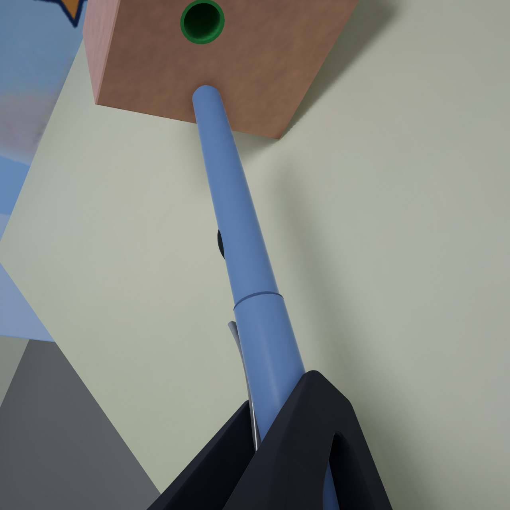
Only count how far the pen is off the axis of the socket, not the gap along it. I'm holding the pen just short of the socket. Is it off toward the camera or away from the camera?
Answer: It's off away from the camera.
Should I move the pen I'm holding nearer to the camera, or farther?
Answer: I should move it nearer.
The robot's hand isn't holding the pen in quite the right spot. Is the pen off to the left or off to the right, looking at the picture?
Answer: It's off to the left.
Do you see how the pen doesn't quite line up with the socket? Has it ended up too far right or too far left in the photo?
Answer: It's ended up too far left.
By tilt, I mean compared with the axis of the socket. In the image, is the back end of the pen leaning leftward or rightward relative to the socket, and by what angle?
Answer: Leftward, 5°
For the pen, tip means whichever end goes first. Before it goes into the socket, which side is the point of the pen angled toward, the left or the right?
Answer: It's angled toward the right.
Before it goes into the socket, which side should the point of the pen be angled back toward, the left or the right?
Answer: It should be angled back toward the left.
